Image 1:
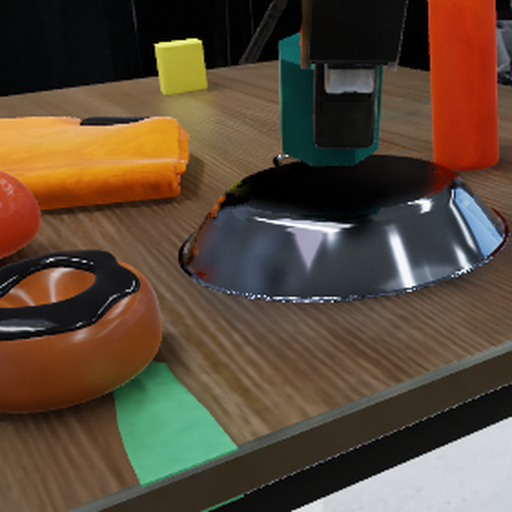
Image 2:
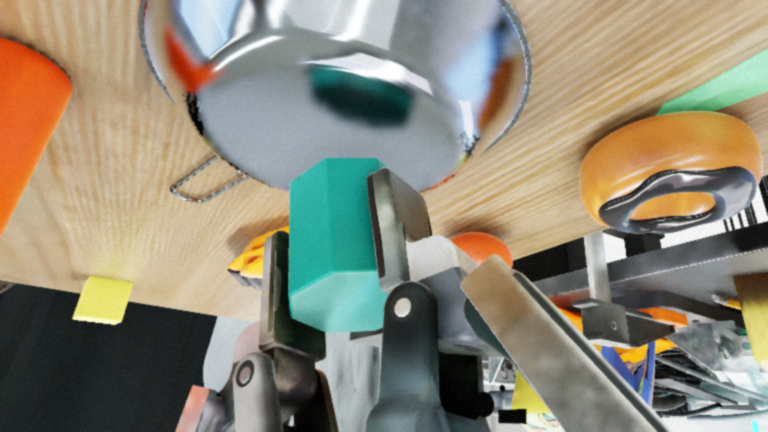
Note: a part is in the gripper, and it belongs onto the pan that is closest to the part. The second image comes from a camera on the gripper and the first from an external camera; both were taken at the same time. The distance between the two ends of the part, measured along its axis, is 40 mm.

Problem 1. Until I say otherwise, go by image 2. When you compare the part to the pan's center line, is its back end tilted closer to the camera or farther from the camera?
closer

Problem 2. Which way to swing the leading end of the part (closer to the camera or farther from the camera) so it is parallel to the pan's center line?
closer

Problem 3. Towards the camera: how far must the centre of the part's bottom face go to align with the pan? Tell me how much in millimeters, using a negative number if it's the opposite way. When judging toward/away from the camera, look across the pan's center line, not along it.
0

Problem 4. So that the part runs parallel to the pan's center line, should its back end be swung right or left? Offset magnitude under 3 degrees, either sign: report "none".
left
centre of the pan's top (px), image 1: [343, 180]
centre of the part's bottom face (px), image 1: [328, 142]
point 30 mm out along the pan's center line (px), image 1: [338, 108]
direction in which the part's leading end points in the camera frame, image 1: [-0.07, 0.84, 0.54]
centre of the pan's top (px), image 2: [332, 147]
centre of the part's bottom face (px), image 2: [347, 196]
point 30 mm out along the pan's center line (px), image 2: [320, 227]
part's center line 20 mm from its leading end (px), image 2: [352, 246]
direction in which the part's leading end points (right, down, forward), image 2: [-0.12, -0.79, 0.60]
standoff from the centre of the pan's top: 18 mm
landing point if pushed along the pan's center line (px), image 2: [353, 151]
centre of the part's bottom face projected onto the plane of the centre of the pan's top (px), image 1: [332, 185]

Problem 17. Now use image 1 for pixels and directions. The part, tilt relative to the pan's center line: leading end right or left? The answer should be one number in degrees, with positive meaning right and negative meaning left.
-4.8

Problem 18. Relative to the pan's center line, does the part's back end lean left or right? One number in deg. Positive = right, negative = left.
+4.8
